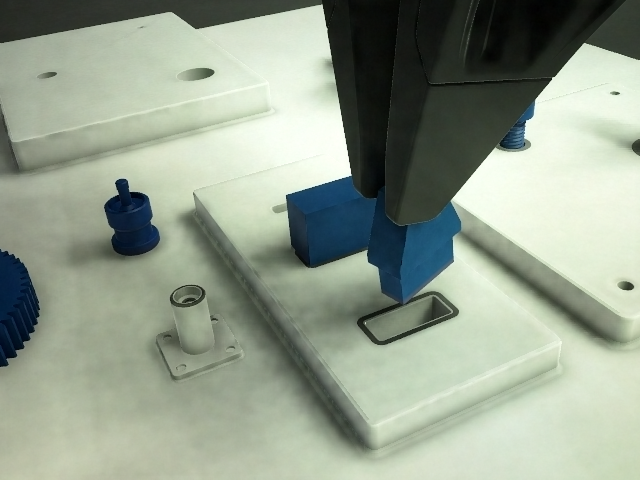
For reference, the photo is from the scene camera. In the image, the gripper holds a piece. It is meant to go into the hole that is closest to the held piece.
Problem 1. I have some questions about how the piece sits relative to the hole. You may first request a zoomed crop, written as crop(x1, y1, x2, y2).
crop(350, 210, 530, 390)
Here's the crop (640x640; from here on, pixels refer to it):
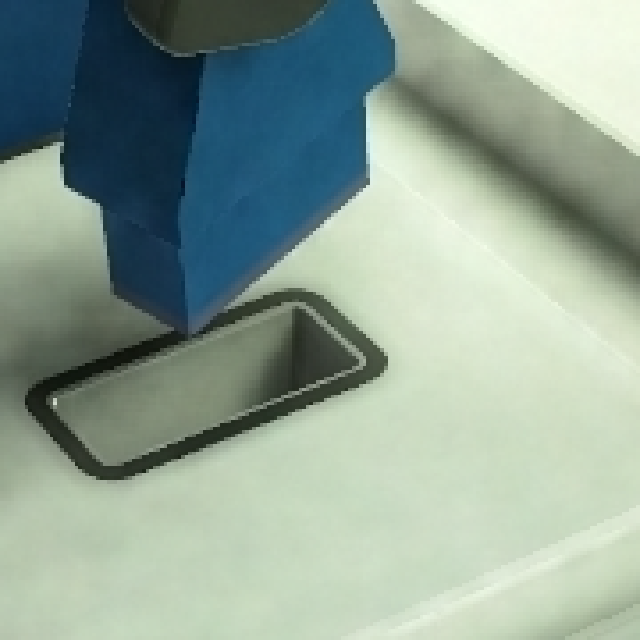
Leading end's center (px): (242, 237)
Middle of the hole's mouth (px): (206, 379)
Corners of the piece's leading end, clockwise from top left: (111, 293), (291, 144), (370, 183), (189, 338)
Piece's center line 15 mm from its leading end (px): (225, 58)
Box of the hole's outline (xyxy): [49, 302, 362, 463]
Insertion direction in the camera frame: [0.07, 0.84, 0.54]
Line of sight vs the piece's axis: 47.5°
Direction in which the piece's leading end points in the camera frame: [0.16, 0.77, 0.62]
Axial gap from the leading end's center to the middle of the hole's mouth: 8.8 mm
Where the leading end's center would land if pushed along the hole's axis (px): (241, 343)

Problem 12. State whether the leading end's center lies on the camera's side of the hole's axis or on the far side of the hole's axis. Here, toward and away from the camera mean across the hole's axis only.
Far side

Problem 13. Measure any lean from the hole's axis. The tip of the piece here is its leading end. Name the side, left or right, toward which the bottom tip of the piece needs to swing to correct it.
left

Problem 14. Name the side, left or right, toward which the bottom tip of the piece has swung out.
right

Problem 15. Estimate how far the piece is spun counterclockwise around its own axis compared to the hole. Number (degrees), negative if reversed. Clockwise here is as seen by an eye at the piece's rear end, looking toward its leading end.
16.3

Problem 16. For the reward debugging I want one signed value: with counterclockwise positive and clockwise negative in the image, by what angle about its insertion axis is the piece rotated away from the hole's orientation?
16.3°

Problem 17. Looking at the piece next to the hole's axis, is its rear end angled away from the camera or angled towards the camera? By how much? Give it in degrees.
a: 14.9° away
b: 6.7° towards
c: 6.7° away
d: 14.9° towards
b
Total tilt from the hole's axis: 8.0°
